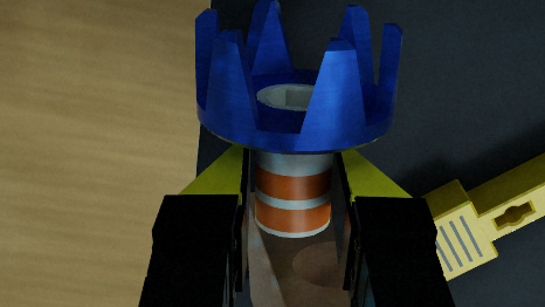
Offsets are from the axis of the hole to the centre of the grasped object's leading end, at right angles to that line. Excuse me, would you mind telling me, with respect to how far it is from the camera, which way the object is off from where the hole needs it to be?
Too far from the camera

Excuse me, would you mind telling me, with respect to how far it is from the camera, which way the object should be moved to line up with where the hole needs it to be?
Nearer the camera

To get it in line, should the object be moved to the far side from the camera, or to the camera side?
To the camera side, 2 mm.

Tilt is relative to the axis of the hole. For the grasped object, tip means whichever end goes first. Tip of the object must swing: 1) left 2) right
2

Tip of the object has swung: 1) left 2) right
1

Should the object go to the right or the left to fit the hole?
It should go to the right.

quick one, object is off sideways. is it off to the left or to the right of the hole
to the left

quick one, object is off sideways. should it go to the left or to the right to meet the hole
to the right
